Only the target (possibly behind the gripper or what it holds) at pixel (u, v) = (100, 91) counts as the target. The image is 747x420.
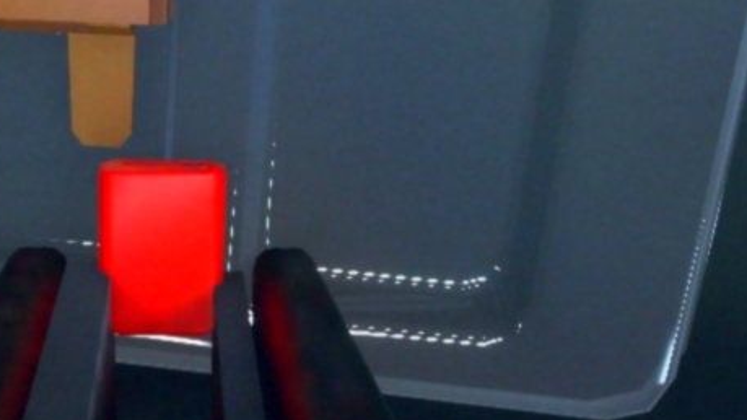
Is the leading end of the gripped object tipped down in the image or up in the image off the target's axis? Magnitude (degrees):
Down, 1.6°
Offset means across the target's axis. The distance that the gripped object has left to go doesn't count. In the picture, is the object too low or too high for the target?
It's too low in the picture.
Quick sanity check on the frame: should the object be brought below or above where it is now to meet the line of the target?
Above
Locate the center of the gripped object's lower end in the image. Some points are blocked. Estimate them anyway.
[162, 237]
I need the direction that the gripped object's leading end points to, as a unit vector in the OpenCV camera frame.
[0.00, -0.30, 0.95]
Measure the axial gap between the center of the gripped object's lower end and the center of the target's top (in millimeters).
4 mm
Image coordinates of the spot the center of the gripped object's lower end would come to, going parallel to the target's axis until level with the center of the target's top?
[170, 219]
